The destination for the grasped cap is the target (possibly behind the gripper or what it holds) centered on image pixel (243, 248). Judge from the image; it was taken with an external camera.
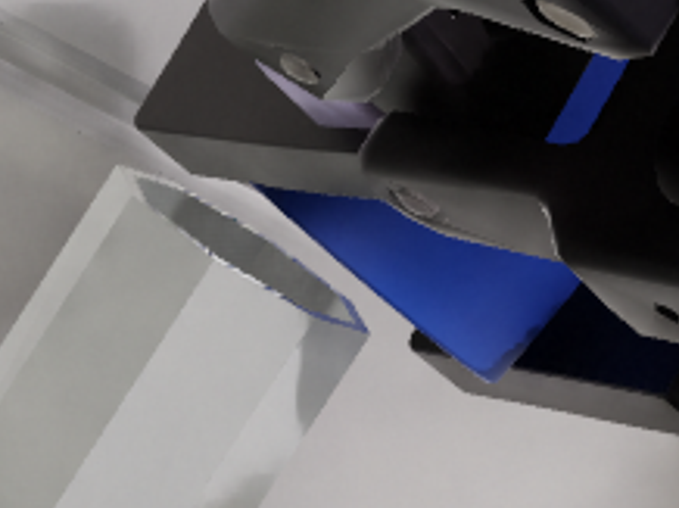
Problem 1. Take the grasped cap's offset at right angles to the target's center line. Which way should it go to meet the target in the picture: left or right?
Left
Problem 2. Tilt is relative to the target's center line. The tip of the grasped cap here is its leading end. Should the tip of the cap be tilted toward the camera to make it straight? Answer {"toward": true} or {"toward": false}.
{"toward": false}
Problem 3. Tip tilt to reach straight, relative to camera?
6.3° away from the camera.
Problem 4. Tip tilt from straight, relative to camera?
6.3° toward the camera.
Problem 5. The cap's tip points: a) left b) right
a
